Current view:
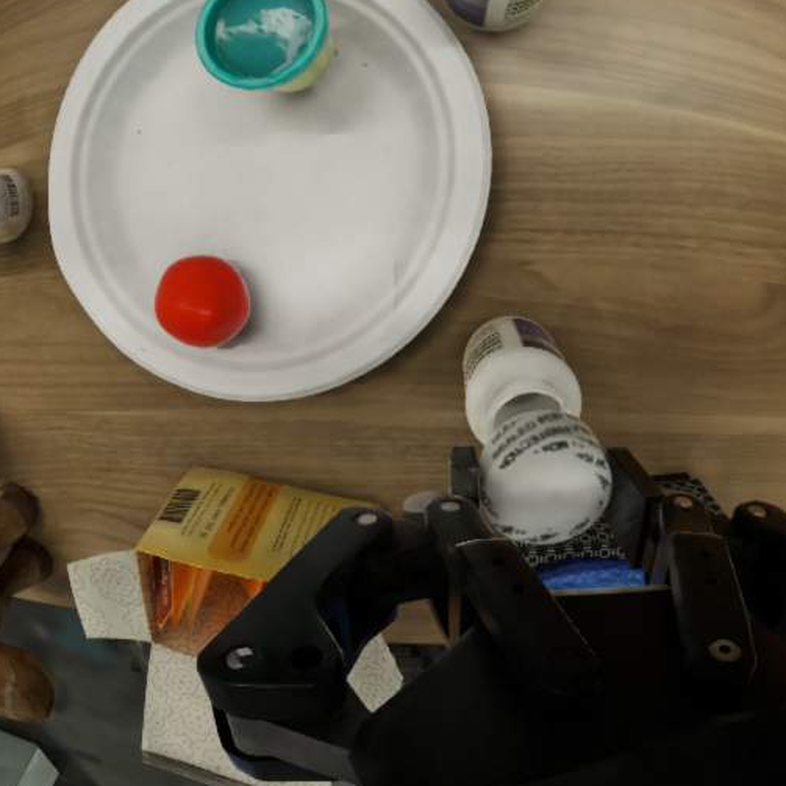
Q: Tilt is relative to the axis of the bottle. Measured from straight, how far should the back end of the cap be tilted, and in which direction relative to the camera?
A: 7°, toward the camera
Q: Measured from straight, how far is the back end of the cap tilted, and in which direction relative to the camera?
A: 7°, away from the camera
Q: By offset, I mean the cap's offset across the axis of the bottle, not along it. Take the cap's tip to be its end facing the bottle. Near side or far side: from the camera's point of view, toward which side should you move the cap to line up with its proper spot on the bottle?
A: Far side
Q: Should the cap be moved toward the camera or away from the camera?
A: away from the camera
